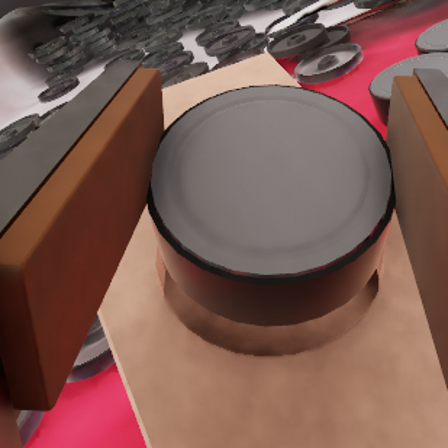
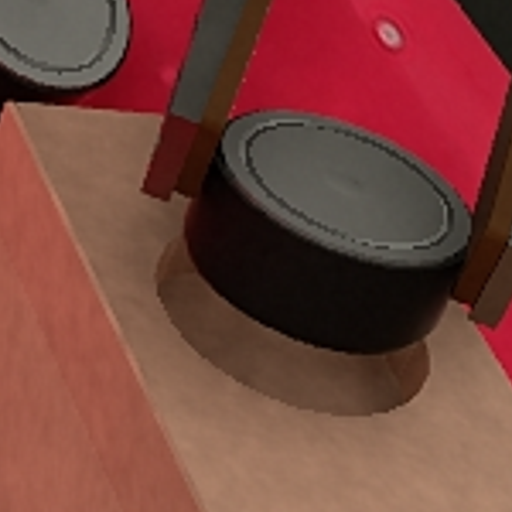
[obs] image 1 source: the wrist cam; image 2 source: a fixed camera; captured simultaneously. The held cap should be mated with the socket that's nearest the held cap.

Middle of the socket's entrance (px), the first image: [269, 246]
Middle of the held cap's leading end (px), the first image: [271, 224]
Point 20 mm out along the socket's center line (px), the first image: [265, 162]
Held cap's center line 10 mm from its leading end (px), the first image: [270, 185]
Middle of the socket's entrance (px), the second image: [292, 315]
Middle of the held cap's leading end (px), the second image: [308, 274]
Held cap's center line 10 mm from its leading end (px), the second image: [336, 209]
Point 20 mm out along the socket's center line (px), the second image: [350, 193]
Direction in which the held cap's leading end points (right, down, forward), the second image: [-0.31, 0.85, 0.43]
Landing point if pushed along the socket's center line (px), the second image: [290, 313]
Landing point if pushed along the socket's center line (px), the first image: [272, 248]
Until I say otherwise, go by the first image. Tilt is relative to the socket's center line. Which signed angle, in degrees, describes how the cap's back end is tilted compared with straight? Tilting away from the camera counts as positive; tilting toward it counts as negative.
-4°
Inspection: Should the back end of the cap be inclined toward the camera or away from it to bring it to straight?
The back end should be inclined 4° away from the camera.
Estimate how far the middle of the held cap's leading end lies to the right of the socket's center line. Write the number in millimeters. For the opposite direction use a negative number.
0
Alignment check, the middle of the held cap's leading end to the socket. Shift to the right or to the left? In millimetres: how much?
0 mm
